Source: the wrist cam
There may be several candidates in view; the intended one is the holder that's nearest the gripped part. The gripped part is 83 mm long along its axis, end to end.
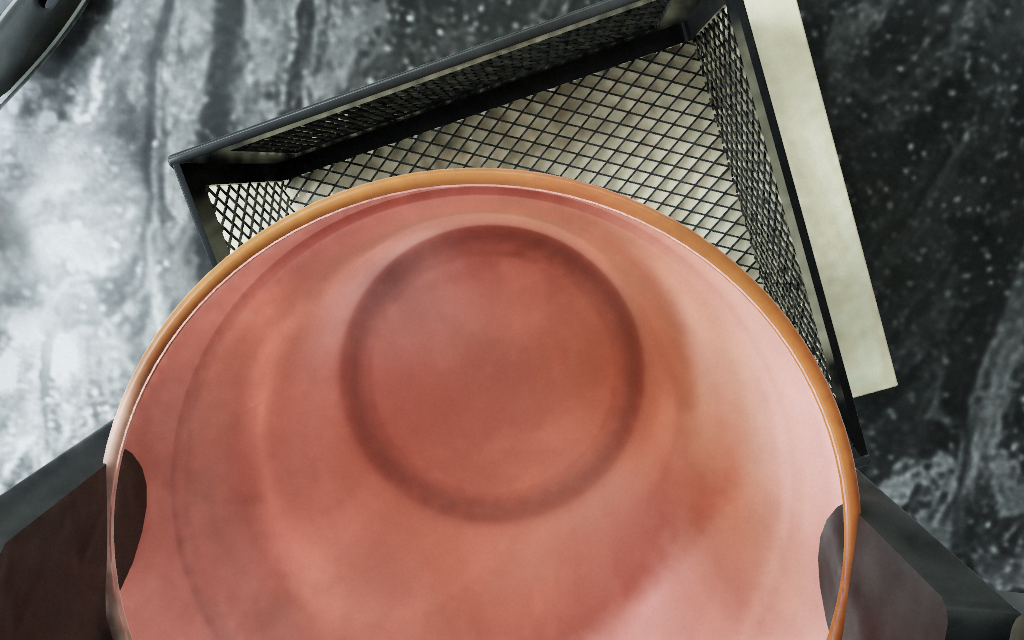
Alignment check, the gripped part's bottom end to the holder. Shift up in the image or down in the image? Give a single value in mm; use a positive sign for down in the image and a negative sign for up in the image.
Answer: -12

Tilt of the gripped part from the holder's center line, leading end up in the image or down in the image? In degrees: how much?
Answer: Down, 1°
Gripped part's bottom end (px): (492, 374)
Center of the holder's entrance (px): (521, 310)
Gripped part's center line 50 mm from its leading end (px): (485, 454)
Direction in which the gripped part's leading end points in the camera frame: [0.00, -0.15, 0.99]
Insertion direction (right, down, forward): [0.07, -0.18, 0.98]

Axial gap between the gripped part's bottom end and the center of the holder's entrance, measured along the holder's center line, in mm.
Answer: Can't tell exactly when looking along the axis: about 0 to 13 mm. A look from the side would help.
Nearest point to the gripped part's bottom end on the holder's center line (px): (519, 313)
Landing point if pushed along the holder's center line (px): (494, 369)
